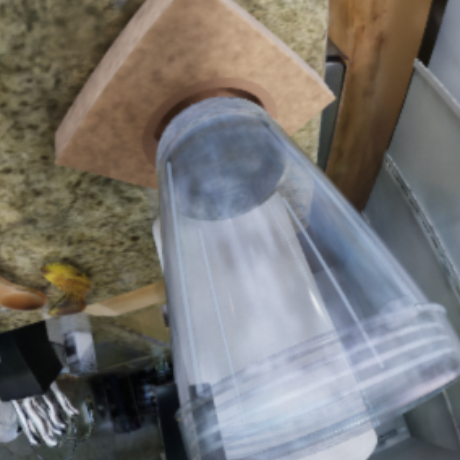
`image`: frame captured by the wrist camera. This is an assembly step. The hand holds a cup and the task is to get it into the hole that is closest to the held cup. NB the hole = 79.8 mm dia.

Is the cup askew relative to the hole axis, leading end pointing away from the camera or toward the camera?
away

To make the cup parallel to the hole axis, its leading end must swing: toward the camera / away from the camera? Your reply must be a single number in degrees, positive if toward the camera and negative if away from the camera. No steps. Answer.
+13.7

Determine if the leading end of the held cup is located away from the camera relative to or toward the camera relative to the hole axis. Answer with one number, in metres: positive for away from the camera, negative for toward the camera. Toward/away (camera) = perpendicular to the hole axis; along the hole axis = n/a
-0.020
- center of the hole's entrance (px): (212, 134)
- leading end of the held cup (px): (217, 149)
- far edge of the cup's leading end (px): (233, 189)
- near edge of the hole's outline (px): (195, 93)
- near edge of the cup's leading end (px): (197, 101)
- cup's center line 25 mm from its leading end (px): (229, 176)
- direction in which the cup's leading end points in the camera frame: [-0.27, -0.71, 0.65]
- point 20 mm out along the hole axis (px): (220, 155)
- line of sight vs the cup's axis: 37.5 deg
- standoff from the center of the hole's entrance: 0.031 m
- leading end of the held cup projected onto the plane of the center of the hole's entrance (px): (203, 114)
